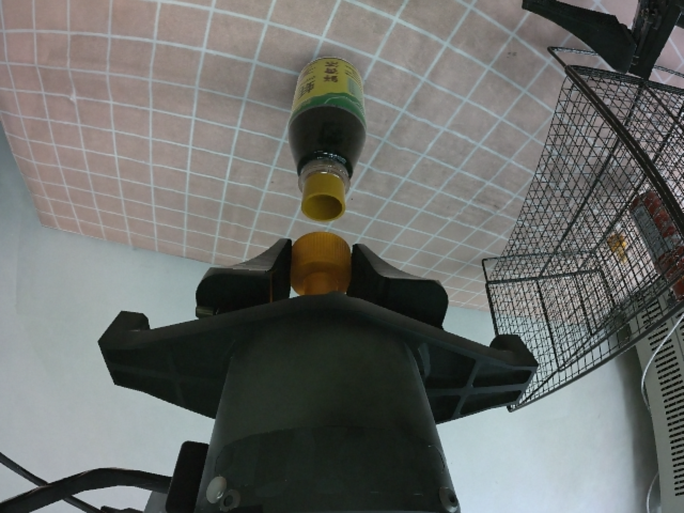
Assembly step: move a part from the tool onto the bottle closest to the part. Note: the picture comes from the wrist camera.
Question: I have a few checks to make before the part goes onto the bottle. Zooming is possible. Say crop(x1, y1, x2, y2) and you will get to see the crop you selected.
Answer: crop(220, 140, 410, 330)
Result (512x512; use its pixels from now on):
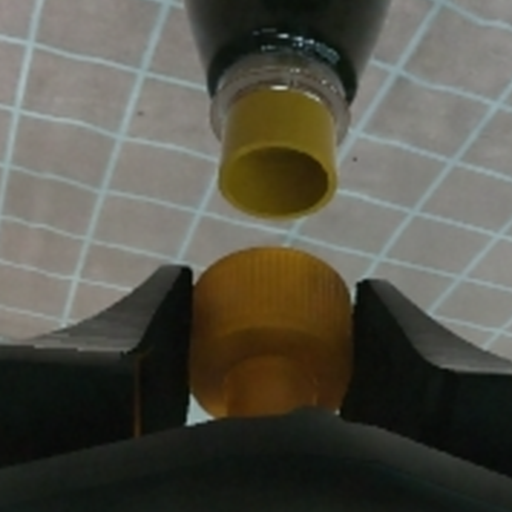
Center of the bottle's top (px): (277, 182)
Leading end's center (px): (270, 307)
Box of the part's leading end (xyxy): [190, 244, 352, 362]
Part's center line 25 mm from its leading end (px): (268, 406)
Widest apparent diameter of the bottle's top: 121 px
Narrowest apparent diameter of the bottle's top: 79 px
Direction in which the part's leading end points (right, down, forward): [-0.03, -0.69, 0.72]
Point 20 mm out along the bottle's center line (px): (273, 258)
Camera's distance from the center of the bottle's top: 19.5 cm
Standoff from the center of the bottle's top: 30.4 mm
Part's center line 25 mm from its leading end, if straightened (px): (266, 424)
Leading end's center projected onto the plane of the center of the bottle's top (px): (276, 187)
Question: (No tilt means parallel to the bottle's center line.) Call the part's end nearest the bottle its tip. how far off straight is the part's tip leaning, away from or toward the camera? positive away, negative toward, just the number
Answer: +13°
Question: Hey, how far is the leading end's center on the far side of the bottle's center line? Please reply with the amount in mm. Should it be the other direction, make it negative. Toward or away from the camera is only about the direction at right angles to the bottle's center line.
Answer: 1.7
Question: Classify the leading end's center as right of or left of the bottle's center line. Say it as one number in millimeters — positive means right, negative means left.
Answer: -0.2
